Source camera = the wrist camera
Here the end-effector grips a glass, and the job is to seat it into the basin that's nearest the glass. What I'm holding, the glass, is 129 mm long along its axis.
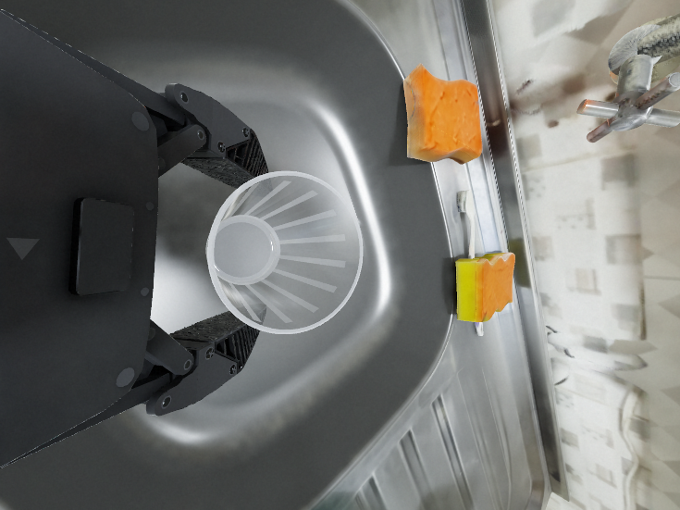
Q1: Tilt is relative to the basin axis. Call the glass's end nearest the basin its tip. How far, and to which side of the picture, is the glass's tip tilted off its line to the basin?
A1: 1.8° to the left
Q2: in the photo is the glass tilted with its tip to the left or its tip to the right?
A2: left
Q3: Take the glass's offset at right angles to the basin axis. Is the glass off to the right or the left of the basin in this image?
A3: The left
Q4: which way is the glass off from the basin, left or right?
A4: left
